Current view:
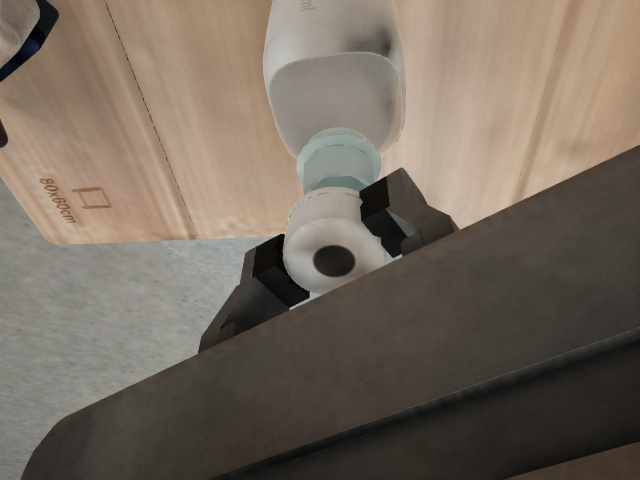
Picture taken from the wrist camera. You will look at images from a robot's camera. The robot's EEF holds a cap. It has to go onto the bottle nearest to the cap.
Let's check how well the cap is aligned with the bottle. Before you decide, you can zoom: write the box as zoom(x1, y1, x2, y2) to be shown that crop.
zoom(240, 140, 410, 310)
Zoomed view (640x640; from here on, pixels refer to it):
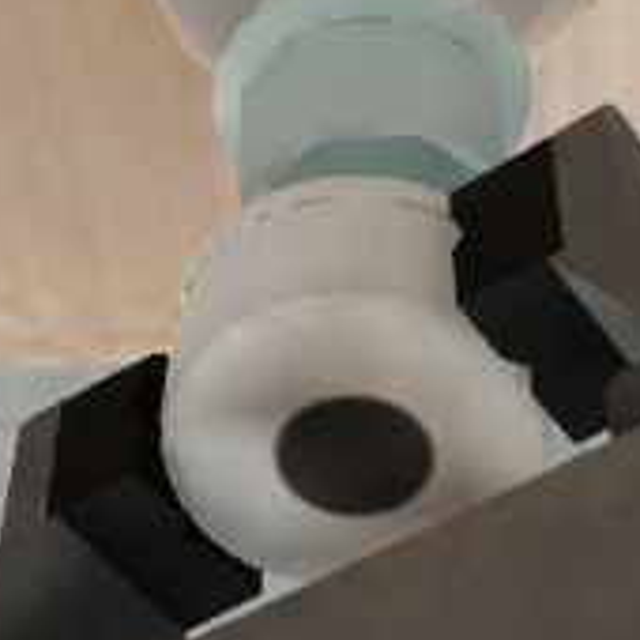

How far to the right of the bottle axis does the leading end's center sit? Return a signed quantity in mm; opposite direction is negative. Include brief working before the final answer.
Leading end at (359, 325), bottle at (376, 223)
Gap along the axis ≈ 14.7 mm
Pushed straight on, it lands at (356, 202)
Its miss has a component of 19.1 px to the left
Scale that way ≈ 10.91 px/mm
Offset = 19.1 / 10.91 = 1.8 mm
Answer: -1.8

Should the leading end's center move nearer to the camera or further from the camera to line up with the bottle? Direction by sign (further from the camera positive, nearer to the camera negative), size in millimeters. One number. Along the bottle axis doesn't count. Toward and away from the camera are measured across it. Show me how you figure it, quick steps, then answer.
Leading end at (359, 325), bottle at (376, 223)
Gap along the axis ≈ 14.7 mm
Pushed straight on, it lands at (356, 202)
Its miss has a component of 20.7 px nearer to the camera
Scale that way ≈ 7.56 px/mm
Offset = 20.7 / 7.56 = 2.7 mm
Answer: 2.7

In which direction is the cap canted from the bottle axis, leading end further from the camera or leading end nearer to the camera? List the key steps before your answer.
Leading end at (359, 325)
10 mm back along its center line: (356, 398)
If it were straight, that would be at (360, 416)
The difference has a component of 15.4 px nearer to the camera
At about 7.45 px/mm, that's 15.4 / 7.45 = 2.1 mm
Its back end leans asin(2.1 / 10) = 12° that way, so its leading end points further from the camera
Answer: further

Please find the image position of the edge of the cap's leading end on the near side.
(356, 172)

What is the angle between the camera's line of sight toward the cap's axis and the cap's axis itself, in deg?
38°

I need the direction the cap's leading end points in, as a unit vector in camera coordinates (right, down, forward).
[0.04, -0.63, 0.78]

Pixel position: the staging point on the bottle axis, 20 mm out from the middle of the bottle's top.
(380, 392)
